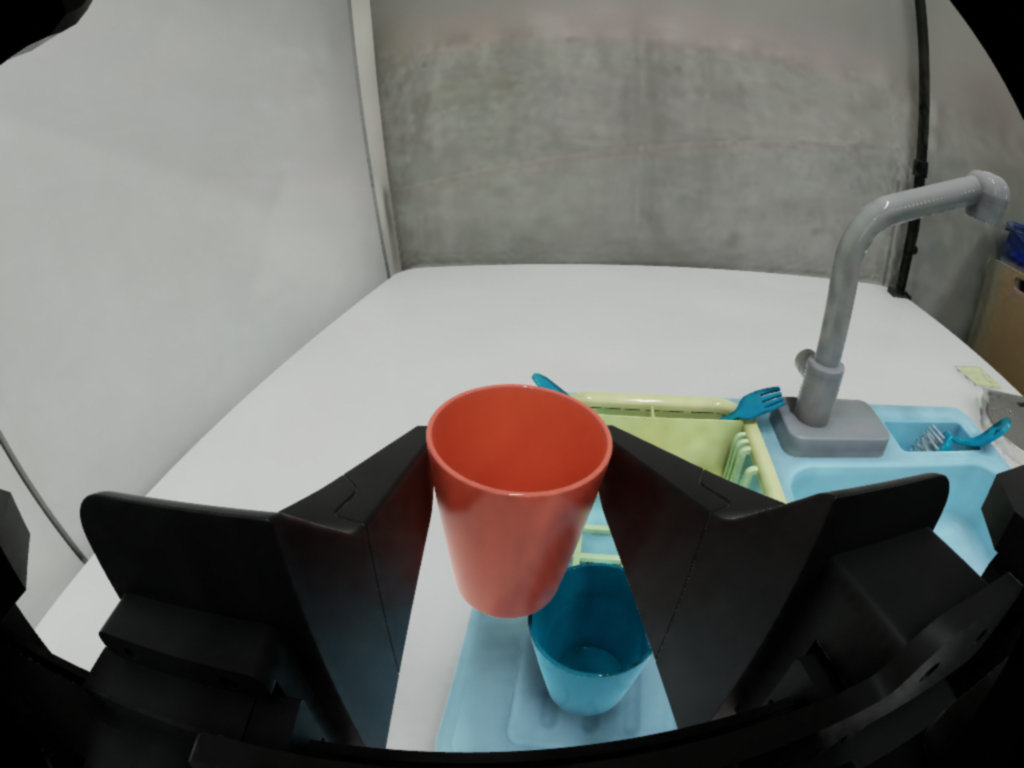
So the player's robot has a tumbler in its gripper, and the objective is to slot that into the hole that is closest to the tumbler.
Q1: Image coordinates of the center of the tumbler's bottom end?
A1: [506, 575]
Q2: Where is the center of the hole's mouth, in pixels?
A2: [596, 615]
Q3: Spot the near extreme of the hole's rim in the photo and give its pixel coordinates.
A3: [601, 673]
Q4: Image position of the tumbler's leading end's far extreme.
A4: [509, 536]
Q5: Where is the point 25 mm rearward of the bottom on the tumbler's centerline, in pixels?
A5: [512, 518]
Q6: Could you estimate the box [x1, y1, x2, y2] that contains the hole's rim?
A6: [532, 565, 660, 671]
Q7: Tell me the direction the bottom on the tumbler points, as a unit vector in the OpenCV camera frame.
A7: [-0.06, 0.86, 0.50]
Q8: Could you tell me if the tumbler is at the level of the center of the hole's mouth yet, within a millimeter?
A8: no
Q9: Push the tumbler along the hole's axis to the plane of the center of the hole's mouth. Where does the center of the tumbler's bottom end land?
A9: [509, 593]
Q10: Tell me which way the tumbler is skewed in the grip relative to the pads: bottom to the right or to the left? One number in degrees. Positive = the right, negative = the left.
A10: -1.2
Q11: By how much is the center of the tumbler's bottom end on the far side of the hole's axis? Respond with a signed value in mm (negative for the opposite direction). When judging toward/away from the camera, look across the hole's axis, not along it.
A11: 8.9
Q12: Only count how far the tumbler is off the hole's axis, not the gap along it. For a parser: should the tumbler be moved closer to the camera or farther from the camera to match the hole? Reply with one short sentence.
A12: It should be moved closer to the camera.
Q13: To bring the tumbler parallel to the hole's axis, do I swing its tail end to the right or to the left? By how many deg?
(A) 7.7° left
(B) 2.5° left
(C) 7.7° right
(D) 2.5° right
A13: A
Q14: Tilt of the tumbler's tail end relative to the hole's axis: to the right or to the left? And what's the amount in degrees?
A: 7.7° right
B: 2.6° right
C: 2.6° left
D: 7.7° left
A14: A
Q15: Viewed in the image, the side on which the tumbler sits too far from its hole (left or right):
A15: Left
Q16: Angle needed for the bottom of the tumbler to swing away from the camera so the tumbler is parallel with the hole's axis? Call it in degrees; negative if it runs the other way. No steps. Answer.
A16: 0.9
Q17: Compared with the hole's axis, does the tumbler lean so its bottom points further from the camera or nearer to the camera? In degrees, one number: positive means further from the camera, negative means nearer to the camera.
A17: -0.9
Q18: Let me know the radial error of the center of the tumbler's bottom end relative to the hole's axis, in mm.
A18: 27.7 mm
